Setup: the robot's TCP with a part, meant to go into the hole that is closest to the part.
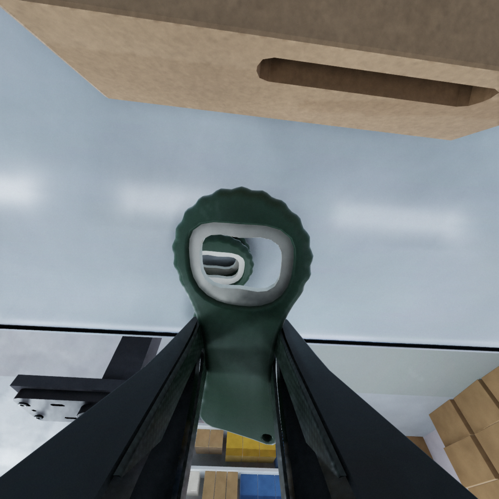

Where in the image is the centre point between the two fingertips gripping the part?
(237, 331)
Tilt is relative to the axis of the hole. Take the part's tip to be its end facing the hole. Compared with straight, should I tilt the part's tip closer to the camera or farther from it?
Farther from the camera.
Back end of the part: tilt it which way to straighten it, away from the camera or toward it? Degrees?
Toward the camera, 11°
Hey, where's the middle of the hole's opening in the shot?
(375, 85)
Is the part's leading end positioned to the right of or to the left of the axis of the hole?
Left
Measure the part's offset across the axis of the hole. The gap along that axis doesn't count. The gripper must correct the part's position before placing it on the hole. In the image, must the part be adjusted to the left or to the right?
To the right
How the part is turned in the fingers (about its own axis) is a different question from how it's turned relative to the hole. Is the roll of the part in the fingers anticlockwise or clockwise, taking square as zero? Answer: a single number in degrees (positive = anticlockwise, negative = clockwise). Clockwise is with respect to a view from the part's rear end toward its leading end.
10
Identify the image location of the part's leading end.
(240, 186)
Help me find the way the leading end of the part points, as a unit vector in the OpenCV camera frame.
[0.00, -0.94, -0.35]
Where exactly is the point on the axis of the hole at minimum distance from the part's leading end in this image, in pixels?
(358, 189)
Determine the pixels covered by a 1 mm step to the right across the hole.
5.4
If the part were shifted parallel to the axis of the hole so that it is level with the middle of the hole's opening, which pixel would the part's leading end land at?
(246, 112)
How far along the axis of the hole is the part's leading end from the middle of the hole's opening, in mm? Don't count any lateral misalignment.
20 mm
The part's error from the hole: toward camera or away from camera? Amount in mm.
Away from camera, 16 mm.
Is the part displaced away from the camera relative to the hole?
Yes
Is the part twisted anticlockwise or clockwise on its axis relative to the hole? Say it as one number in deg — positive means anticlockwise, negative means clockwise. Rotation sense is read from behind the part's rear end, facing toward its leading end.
11
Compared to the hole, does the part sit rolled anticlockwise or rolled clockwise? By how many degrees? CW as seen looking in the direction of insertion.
Anticlockwise, 11 degrees
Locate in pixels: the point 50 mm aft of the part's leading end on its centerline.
(241, 327)
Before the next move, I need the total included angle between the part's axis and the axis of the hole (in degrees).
12 degrees
